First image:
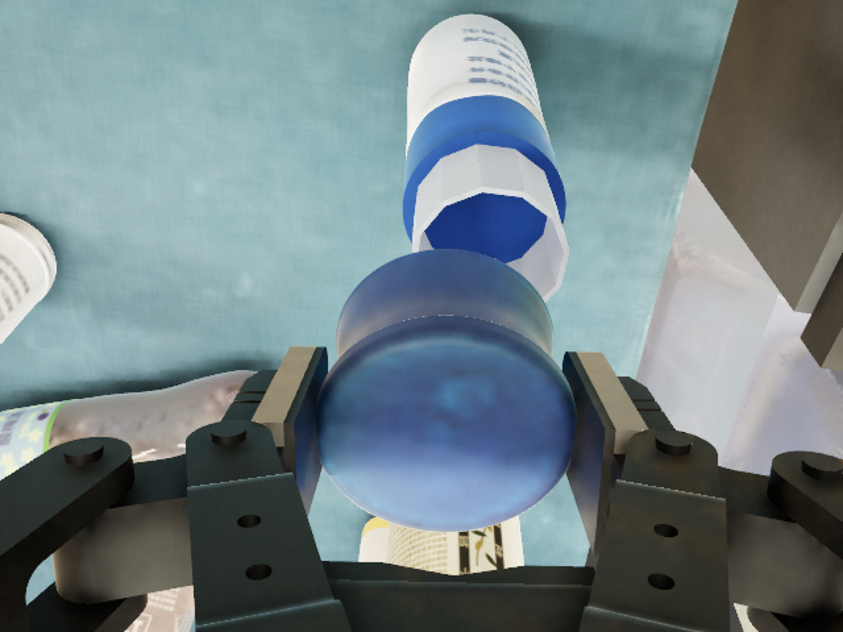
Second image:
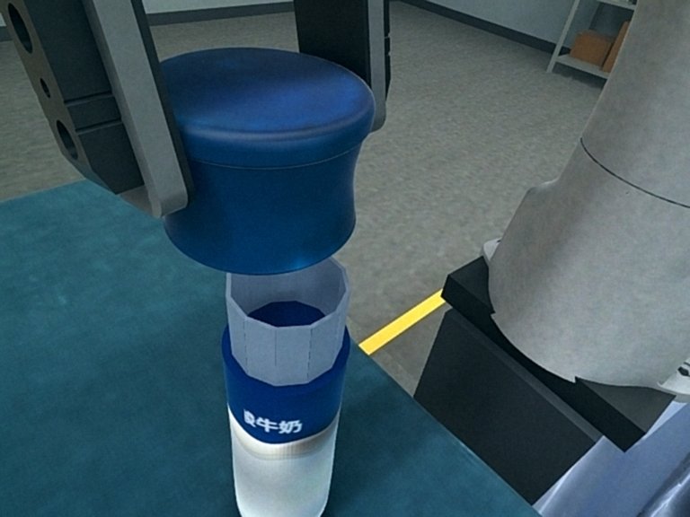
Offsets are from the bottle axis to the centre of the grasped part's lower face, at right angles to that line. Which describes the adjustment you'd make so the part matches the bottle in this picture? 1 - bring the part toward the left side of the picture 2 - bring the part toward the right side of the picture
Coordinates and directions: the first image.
2
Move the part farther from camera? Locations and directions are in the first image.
No
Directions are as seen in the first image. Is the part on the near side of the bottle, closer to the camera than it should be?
No
